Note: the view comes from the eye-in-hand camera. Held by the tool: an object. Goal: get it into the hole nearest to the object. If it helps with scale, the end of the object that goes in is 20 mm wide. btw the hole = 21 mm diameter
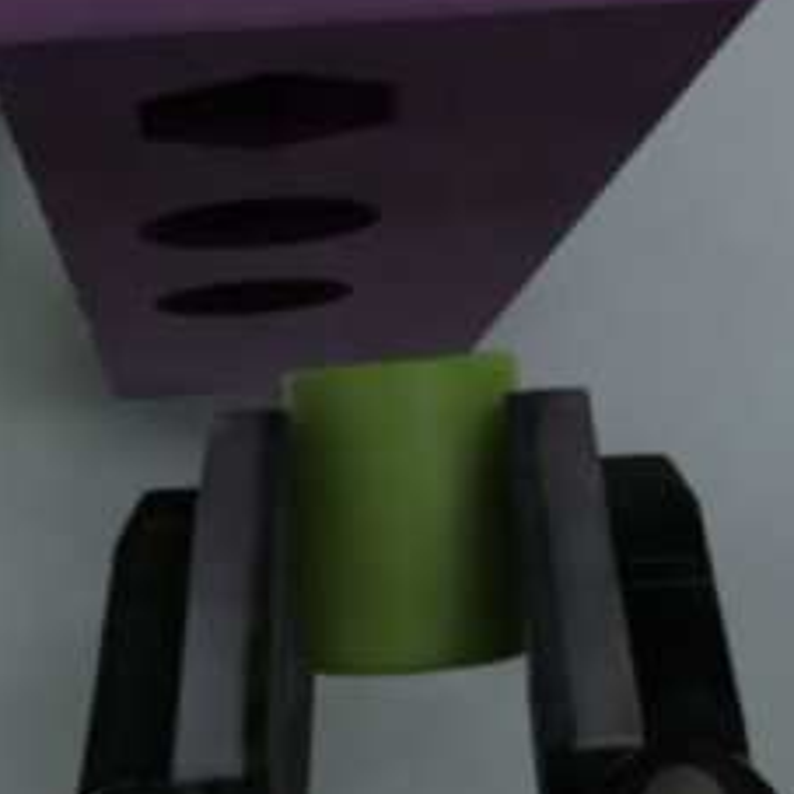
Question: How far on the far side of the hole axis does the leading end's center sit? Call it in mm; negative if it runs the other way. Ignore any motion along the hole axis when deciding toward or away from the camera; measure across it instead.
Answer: -2

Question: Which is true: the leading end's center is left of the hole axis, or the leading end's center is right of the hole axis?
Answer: Right

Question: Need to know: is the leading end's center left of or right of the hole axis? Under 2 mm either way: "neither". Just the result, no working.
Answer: Right

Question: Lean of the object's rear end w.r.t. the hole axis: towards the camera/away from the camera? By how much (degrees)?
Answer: 6.0° away

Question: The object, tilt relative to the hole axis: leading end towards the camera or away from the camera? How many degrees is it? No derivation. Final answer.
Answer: 6.0° towards

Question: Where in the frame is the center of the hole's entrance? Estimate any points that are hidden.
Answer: [259, 224]

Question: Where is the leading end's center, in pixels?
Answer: [399, 361]

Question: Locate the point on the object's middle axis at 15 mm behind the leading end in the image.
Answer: [418, 545]

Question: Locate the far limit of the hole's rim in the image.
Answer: [265, 247]

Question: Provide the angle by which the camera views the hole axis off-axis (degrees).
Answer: 78.3

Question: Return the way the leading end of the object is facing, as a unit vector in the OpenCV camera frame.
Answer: [-0.10, -0.98, 0.18]

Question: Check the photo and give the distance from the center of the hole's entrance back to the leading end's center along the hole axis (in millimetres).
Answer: 13

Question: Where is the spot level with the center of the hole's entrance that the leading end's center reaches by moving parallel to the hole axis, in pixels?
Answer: [385, 209]

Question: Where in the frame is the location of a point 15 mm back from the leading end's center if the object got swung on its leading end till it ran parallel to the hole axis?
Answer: [416, 545]

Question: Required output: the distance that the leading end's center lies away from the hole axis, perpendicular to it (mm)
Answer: 11
